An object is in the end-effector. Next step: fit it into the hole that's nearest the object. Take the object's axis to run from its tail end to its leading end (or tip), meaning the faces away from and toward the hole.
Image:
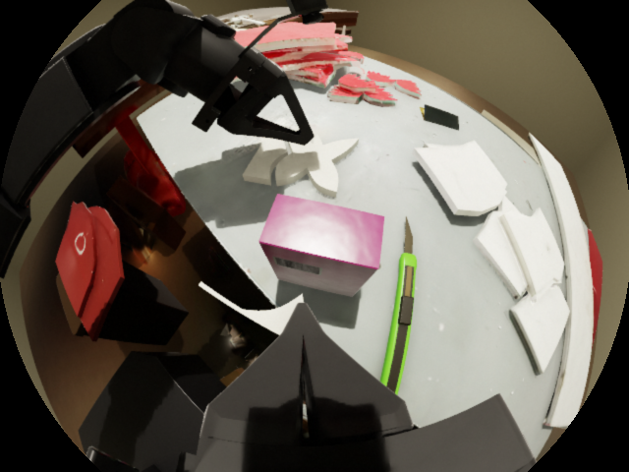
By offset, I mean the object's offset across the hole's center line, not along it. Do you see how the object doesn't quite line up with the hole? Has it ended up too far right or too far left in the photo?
It's ended up too far right.

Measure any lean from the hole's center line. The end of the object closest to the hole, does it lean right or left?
It leans right.
